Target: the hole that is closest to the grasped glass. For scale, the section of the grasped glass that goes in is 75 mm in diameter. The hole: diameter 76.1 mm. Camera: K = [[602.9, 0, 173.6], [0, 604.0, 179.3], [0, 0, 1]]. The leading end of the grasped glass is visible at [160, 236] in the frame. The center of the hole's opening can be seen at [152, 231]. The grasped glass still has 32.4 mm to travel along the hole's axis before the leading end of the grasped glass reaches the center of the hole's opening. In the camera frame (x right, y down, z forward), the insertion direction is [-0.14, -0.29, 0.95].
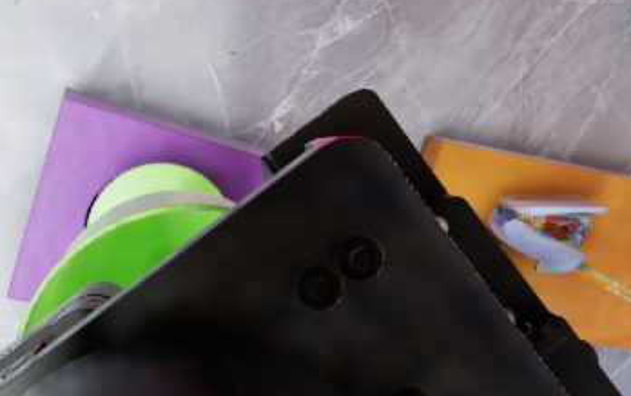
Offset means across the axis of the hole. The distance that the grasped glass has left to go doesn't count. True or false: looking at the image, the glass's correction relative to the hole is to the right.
False
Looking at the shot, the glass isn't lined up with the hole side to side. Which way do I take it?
Left
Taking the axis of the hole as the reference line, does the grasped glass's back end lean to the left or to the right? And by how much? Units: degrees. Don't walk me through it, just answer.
1° left
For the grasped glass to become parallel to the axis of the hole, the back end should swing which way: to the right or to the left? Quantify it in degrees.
1° right
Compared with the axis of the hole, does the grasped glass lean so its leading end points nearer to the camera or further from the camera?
Further
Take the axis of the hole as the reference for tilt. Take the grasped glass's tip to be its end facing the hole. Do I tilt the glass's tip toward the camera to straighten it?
Yes.
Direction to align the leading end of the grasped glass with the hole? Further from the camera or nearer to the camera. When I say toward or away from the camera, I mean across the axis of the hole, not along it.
Further
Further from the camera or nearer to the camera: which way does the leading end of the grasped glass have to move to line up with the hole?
Further
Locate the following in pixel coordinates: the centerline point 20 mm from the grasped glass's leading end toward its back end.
[162, 245]
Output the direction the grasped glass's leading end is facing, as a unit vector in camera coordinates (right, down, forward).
[-0.06, -0.11, 0.99]
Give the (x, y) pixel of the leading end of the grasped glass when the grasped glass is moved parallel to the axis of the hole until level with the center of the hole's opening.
[154, 214]
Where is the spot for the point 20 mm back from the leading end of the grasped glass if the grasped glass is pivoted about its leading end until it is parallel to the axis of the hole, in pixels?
[165, 252]
